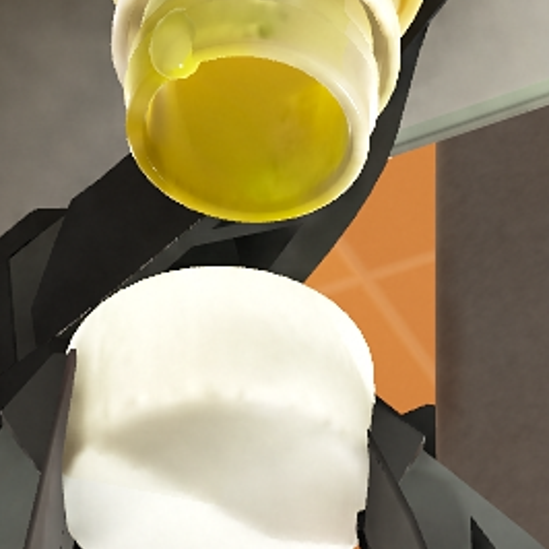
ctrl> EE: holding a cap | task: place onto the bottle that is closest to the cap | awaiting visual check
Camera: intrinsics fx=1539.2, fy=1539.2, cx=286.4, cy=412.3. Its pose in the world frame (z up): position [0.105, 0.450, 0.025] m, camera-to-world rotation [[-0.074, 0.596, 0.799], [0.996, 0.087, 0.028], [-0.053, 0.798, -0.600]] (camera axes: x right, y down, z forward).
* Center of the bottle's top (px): [241, 138]
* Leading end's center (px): [218, 379]
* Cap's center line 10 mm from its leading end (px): [218, 453]
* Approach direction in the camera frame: [0.05, -0.80, 0.60]
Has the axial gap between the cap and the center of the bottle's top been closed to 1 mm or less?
No
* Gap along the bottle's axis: 24 mm
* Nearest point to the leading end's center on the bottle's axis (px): [223, 308]
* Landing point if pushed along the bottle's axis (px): [235, 212]
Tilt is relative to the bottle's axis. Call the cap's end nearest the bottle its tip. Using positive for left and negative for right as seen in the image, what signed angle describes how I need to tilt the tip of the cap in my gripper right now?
-4°
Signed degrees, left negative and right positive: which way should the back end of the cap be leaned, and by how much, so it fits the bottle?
-4°
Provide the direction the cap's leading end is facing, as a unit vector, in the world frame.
[0.11, -0.08, -0.99]
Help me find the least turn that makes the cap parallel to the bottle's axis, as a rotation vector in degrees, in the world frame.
[4, 6, 0]
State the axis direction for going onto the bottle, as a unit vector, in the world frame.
[0.00, 0.00, -1.00]
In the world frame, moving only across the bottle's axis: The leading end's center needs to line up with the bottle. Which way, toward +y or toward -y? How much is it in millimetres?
0 mm
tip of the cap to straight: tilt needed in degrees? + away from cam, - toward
-6°
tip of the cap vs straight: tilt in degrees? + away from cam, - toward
+6°
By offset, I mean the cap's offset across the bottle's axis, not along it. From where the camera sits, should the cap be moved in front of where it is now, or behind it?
in front
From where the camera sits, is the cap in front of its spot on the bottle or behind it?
behind
